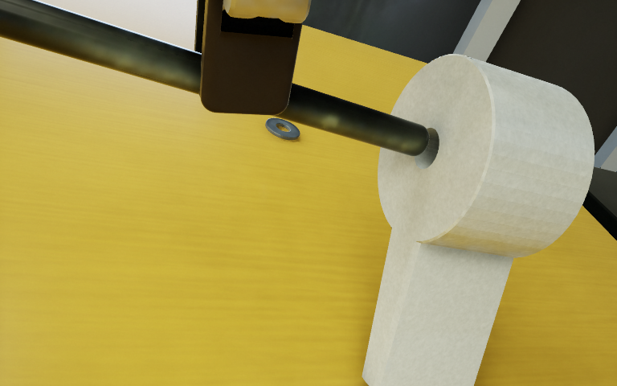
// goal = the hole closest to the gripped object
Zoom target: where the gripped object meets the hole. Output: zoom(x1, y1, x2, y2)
zoom(310, 60, 490, 240)
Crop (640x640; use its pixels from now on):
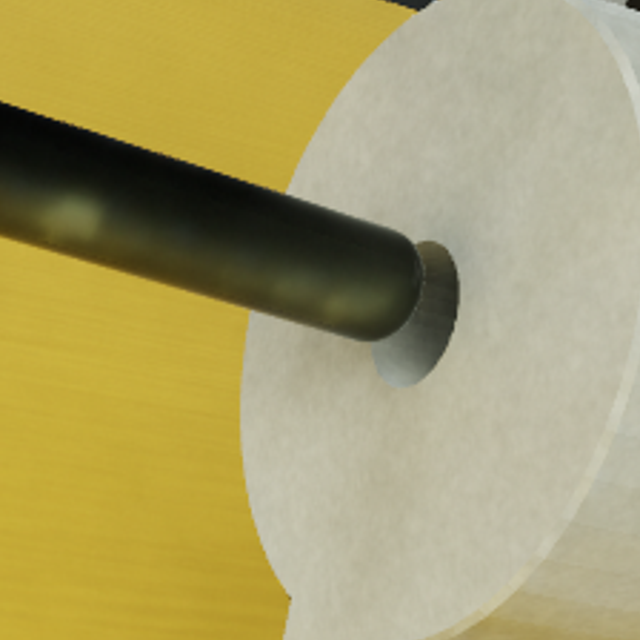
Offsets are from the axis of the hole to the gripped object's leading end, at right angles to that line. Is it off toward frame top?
Yes
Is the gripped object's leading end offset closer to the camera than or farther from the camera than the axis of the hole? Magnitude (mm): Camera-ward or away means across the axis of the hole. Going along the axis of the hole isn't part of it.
0.7 mm closer
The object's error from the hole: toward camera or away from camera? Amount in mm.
Toward camera, 0.7 mm.
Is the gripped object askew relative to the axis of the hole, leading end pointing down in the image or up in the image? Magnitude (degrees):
2.9° down
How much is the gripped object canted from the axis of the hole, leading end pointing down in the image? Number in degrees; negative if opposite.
+2.9
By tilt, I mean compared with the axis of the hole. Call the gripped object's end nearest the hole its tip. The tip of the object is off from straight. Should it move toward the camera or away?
toward
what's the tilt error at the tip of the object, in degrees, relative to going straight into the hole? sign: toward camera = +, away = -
-2.8°
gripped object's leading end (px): [401, 293]
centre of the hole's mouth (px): [413, 314]
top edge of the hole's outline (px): [432, 240]
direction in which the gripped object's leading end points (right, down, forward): [0.88, 0.20, 0.43]
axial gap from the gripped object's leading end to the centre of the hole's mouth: 2.2 mm
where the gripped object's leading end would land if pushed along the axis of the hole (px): [422, 298]
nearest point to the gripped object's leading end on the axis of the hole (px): [392, 309]
